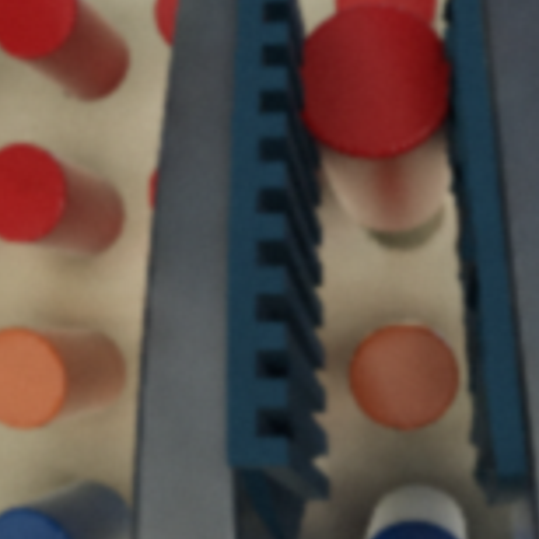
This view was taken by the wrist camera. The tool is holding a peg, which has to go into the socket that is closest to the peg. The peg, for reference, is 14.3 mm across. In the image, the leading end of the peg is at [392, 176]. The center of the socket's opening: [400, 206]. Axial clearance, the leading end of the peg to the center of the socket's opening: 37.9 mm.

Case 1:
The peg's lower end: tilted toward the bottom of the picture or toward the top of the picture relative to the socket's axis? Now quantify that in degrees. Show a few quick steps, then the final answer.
Lower end at [392, 176]
30 mm back along its center line: [379, 110]
If it were straight, that would be at [379, 135]
The difference has a component of 25.6 px toward the top of the picture
At about 10.15 px/mm, that's 25.6 / 10.15 = 2.5 mm
Its back end leans asin(2.5 / 30) = 5° that way, so its lower end points toward the bottom of the picture
Answer: 5 deg down
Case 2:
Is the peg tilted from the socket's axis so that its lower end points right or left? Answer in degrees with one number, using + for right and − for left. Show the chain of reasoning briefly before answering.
Lower end at [392, 176]
30 mm back along its center line: [379, 110]
If it were straight, that would be at [379, 135]
The difference has a component of 1.4 px left
At about 10.38 px/mm, that's 1.4 / 10.38 = 0.1 mm
Its back end leans asin(0.1 / 30) = 0° that way
Answer: 0
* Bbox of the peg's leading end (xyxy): [334, 121, 449, 232]
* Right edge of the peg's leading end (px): [450, 177]
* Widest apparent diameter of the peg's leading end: 116 px
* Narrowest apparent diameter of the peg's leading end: 111 px
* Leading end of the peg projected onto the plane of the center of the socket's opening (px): [401, 206]
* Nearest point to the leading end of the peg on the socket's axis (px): [390, 176]
